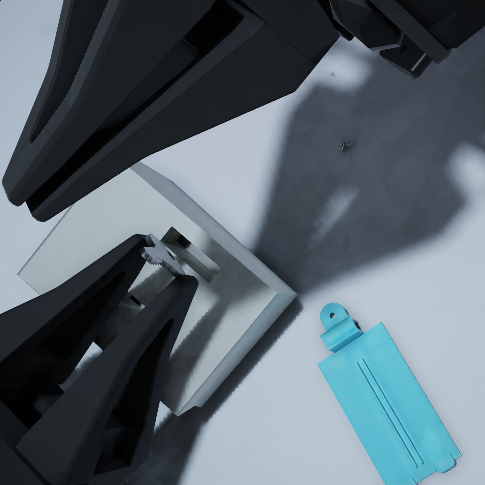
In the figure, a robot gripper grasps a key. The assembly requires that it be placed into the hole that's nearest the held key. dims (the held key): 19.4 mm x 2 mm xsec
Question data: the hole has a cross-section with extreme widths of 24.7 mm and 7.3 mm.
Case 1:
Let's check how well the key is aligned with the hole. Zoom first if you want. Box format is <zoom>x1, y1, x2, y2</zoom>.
<zoom>120, 190, 260, 330</zoom>
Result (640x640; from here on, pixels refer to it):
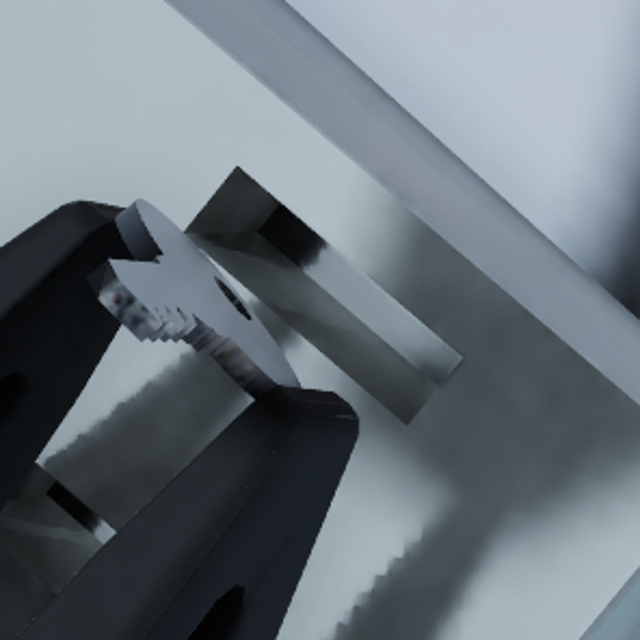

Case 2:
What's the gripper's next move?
Tilt the key's rear end 2.9° left and 2.4° down in the image, pivoting on its leading end. Roll it 10.8° counterclockwise, as seen from its rear end. Then guide it straight in.

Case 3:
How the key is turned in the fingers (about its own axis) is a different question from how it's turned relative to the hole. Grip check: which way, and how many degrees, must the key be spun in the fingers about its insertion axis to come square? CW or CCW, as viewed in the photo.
CCW 9.0°
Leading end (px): [234, 308]
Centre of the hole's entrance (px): [321, 295]
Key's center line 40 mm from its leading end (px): [120, 295]
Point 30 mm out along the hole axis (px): [231, 301]
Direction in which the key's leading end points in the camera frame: [0.14, 0.04, 0.99]
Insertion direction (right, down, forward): [0.19, -0.01, 0.98]

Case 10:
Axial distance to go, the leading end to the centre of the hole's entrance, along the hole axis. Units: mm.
Can't tell exactly when looking along the axis: roughly 16 to 61 mm. A side view would help.
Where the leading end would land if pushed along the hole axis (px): [324, 301]
